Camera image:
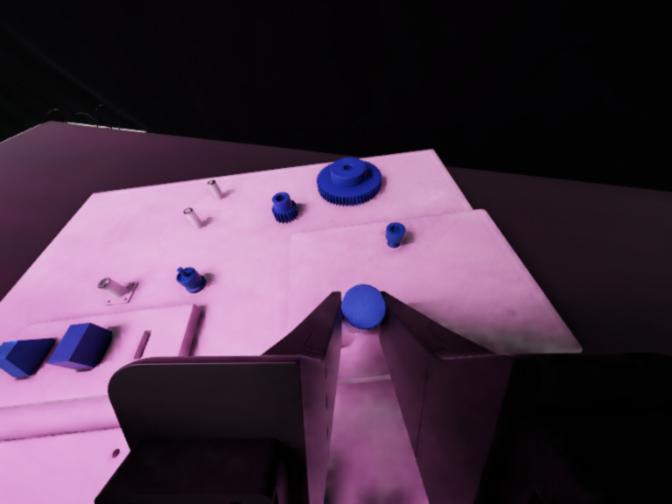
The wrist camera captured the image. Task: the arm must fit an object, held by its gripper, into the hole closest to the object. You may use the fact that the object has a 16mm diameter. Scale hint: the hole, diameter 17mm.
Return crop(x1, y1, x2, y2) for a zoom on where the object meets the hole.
crop(260, 190, 440, 370)
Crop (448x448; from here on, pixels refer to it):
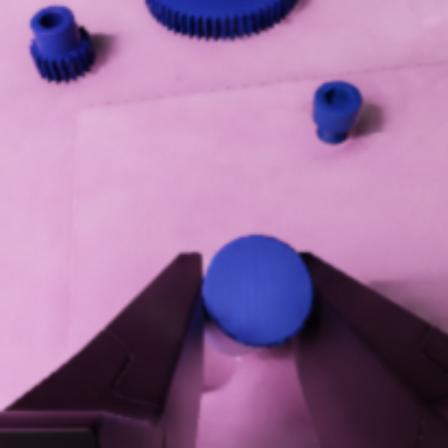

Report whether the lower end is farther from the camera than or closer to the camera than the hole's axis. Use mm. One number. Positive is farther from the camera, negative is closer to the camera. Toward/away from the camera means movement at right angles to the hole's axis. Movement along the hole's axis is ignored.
4.4

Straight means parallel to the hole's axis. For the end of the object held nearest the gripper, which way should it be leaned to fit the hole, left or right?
left

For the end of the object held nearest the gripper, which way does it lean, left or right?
right

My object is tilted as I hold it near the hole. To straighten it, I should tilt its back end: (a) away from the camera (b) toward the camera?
a

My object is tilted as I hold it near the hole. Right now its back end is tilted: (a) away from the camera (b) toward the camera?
b
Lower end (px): [234, 318]
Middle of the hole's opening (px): [201, 352]
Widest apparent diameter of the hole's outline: 77 px
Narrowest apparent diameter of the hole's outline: 74 px
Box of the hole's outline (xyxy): [164, 316, 239, 392]
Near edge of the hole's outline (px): [206, 392]
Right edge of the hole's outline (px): [239, 347]
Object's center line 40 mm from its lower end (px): [252, 296]
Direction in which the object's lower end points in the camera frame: [0.00, 0.35, 0.94]
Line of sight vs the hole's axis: 19°
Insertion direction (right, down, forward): [0.09, 0.60, 0.79]
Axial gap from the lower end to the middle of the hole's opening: 6.4 mm
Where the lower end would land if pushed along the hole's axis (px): [235, 329]
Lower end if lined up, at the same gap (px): [199, 343]
